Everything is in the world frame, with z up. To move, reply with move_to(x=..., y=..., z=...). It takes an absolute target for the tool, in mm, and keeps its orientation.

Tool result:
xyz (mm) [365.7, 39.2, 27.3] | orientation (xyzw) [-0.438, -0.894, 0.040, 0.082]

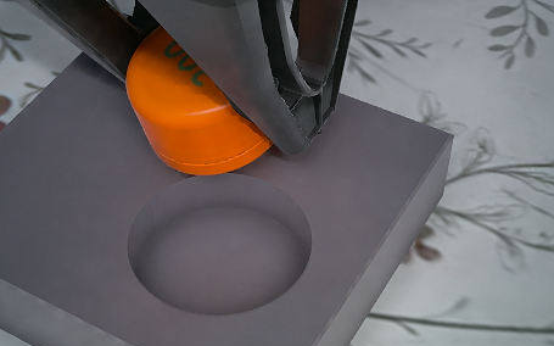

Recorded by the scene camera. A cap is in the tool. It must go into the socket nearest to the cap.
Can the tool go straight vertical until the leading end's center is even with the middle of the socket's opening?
move_to(x=365.7, y=39.2, z=20.9)
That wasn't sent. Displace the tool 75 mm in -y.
move_to(x=365.7, y=-35.8, z=27.3)
